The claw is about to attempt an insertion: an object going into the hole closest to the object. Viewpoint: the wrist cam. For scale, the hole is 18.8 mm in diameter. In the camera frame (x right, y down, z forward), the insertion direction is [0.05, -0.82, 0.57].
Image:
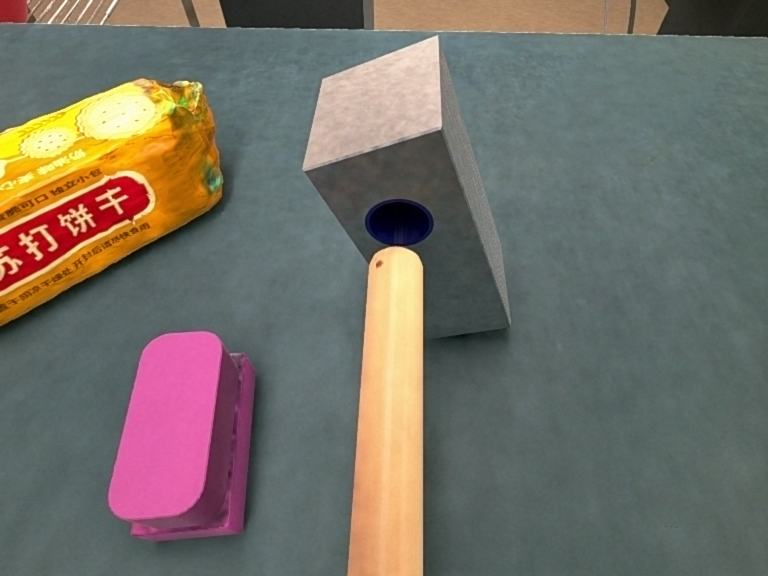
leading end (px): (396, 253)
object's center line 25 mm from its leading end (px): (393, 334)
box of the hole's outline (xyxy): [369, 202, 429, 243]
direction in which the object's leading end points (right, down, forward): [0.04, -0.87, 0.49]
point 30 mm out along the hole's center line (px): (395, 304)
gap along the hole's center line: 16 mm
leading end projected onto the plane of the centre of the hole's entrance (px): (398, 212)
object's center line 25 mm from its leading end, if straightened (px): (393, 330)
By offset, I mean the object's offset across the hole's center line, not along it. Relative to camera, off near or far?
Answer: Near
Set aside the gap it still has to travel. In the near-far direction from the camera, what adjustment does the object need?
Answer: Move it farther from the camera.
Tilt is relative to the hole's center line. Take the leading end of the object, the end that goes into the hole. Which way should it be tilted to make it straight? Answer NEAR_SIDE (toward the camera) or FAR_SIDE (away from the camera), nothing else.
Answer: FAR_SIDE
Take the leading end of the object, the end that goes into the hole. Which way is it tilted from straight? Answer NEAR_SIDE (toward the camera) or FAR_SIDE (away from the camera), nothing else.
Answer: NEAR_SIDE
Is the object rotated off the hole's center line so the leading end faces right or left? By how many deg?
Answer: 0°
